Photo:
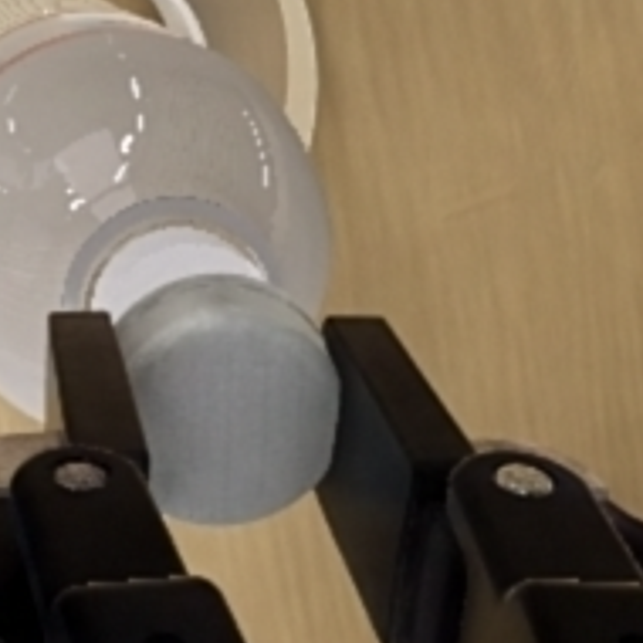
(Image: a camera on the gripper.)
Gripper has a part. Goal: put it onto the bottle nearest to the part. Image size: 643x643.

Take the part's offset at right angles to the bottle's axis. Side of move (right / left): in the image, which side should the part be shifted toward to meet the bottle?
Left

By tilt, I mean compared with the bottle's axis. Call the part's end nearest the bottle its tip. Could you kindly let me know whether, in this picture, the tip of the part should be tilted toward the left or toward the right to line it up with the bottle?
The tip should be tilted toward the left.

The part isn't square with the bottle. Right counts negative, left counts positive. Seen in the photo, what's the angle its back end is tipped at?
3°

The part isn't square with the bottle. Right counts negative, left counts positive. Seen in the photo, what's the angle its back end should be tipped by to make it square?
-3°

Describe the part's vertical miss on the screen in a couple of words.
Too far down

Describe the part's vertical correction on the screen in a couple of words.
Move it up

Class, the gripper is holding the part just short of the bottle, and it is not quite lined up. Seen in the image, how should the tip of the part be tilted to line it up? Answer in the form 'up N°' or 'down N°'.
down 8°

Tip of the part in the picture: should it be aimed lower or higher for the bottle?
lower

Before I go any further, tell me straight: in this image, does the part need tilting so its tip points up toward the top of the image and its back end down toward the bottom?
No
